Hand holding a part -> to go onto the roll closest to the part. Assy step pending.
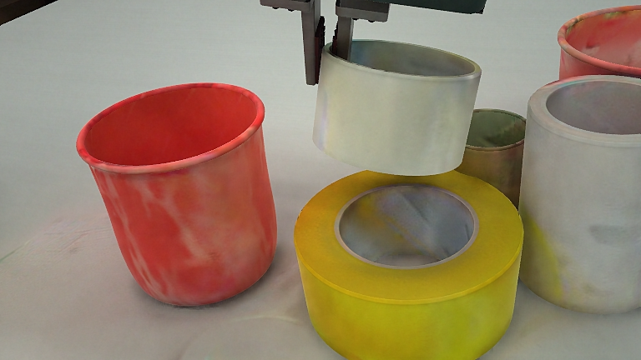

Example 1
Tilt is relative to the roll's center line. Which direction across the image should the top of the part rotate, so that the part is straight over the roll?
Left
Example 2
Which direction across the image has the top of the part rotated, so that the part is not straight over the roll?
Right
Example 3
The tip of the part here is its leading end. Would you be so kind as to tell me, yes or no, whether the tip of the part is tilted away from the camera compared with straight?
No
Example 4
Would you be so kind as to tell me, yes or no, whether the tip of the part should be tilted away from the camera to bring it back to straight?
Yes
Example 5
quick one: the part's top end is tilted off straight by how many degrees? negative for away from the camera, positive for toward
-10°
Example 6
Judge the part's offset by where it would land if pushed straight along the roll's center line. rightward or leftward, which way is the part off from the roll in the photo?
leftward
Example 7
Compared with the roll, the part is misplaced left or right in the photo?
Left
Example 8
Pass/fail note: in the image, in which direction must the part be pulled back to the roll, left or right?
Right
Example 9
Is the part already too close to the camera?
No
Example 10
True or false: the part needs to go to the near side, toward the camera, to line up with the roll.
True
